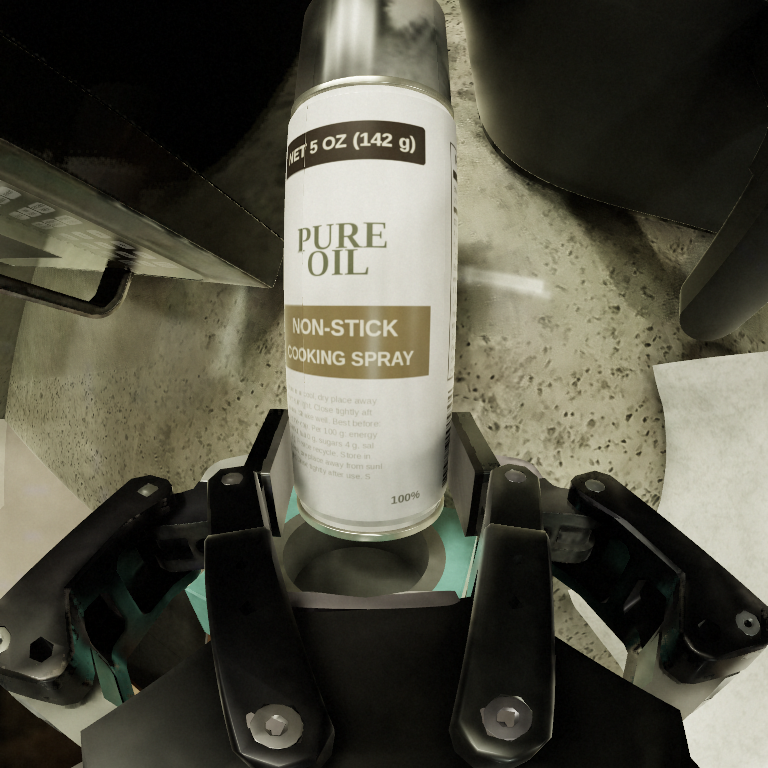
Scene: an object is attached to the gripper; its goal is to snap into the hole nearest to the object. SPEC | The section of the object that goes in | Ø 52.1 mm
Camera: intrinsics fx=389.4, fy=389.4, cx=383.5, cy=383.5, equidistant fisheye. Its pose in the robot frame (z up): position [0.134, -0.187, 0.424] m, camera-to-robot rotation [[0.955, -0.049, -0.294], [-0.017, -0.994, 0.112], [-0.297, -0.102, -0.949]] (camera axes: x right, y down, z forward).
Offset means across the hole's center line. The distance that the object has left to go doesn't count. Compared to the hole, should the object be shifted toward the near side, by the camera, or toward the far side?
Toward the near side, 4.1 mm.
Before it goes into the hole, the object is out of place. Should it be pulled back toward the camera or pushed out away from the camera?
Pulled back
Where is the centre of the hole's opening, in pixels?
(355, 550)
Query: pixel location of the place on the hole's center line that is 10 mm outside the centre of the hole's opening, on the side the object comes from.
(354, 530)
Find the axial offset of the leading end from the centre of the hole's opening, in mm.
20.8
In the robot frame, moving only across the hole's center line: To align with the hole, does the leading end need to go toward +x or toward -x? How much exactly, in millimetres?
4.2 mm -x
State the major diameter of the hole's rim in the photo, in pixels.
146
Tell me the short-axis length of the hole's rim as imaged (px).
98
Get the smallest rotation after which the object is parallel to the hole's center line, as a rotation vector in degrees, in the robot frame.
[5, 0, -1]
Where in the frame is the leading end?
(370, 499)
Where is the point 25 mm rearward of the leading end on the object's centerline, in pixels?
(370, 433)
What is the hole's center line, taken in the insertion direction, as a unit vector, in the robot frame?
[-0.15, -0.90, -0.40]
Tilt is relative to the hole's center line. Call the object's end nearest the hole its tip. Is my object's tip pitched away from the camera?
No.
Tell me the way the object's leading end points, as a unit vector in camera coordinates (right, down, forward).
[-0.01, 0.97, 0.23]
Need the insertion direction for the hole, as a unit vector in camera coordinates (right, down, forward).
[0.00, 0.95, 0.32]
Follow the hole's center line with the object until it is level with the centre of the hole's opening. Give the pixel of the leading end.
(371, 543)
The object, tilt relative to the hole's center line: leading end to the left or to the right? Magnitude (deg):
1° left
